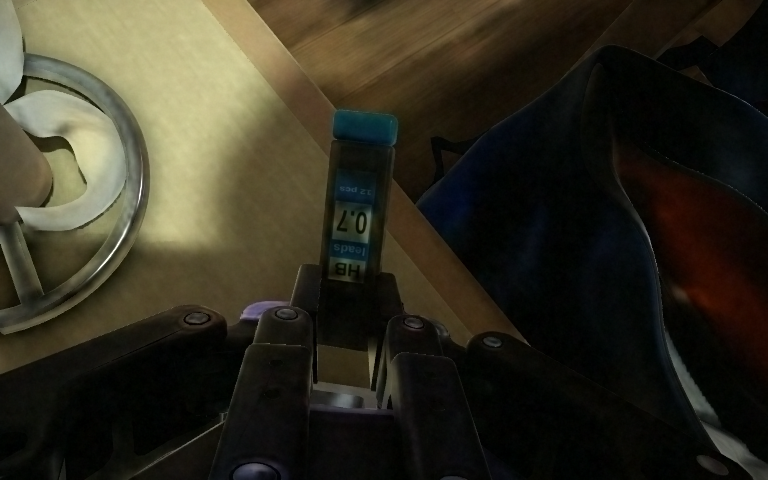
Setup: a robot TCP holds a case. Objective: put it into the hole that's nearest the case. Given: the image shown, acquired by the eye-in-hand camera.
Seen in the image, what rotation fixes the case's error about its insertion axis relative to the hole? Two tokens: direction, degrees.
anticlockwise 13.0
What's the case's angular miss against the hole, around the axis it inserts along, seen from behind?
13.0 degrees clockwise
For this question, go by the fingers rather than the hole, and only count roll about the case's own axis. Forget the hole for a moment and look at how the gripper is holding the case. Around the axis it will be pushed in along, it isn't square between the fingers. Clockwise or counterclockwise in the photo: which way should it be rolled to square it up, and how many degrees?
counterclockwise, 12.3 degrees
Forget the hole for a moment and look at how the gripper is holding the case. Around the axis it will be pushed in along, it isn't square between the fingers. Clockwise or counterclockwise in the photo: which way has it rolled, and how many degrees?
clockwise, 12.3 degrees
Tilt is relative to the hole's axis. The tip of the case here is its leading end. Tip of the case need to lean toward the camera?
Yes
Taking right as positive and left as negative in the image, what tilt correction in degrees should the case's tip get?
-4.8°
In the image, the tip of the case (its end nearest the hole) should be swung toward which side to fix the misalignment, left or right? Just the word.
left
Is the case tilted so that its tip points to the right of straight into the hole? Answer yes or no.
yes
